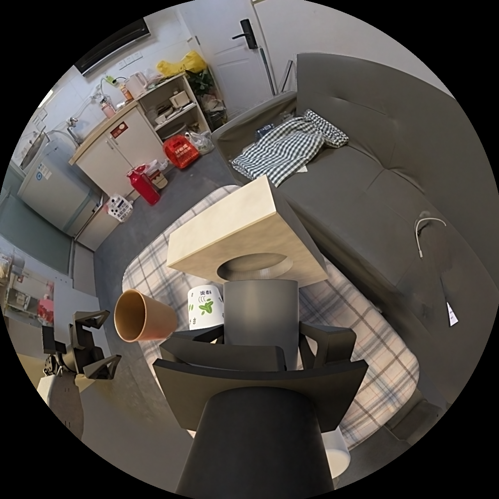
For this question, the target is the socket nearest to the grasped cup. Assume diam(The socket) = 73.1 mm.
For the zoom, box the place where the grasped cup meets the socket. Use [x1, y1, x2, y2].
[160, 210, 300, 350]
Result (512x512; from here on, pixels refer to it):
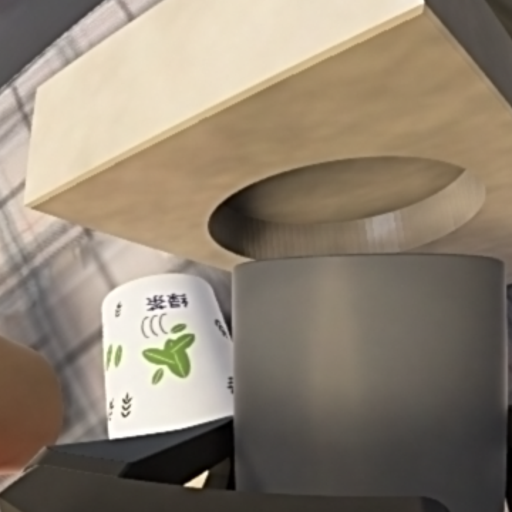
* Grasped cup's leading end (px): [368, 269]
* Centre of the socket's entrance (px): [348, 220]
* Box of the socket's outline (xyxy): [207, 156, 485, 264]
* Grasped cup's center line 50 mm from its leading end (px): [370, 454]
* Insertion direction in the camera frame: [-0.11, -0.88, 0.47]
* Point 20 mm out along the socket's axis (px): [358, 294]
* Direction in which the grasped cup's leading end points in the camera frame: [-0.01, -0.96, 0.29]
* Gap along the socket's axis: 11.5 mm
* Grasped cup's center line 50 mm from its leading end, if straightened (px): [394, 456]
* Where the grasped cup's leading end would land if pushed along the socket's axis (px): [363, 229]

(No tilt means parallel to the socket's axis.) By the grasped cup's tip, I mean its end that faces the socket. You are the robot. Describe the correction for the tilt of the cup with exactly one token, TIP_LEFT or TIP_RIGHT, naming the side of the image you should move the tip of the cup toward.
TIP_LEFT

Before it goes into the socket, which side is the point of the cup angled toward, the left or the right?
It's angled toward the right.

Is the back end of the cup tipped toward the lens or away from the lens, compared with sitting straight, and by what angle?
Away from the lens, 11°

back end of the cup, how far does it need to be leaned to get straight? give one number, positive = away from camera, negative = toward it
-11°

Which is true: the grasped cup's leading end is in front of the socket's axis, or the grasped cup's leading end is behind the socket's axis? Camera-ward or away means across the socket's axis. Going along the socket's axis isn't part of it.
Behind

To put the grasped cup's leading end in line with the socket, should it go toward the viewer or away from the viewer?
Toward
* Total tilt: 13°
